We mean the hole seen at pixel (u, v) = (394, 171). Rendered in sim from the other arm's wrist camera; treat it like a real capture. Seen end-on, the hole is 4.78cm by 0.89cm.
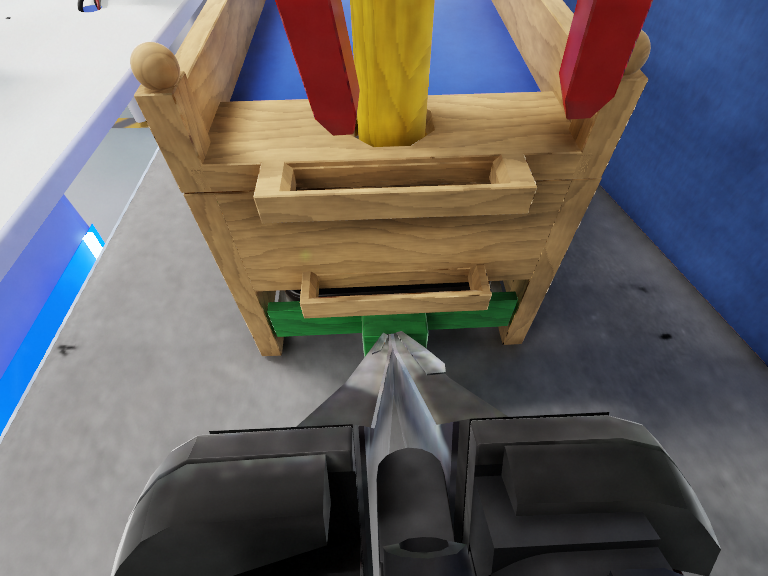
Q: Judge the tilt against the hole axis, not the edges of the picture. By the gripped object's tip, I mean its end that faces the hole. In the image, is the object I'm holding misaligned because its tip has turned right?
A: Yes

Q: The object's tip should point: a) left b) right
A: a

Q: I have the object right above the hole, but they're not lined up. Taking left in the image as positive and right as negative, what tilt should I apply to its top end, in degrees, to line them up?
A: -6°

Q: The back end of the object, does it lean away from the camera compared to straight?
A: No

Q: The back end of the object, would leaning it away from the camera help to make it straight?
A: Yes

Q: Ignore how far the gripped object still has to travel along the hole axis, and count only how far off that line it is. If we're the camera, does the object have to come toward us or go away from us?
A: away from us

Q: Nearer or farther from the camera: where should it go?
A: farther

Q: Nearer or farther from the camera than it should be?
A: nearer

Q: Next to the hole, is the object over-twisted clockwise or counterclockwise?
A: clockwise

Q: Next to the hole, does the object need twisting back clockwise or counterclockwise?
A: counterclockwise

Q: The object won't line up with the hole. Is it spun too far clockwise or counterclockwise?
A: It's spun 6° too far clockwise.

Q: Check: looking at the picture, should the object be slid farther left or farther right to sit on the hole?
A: Farther left
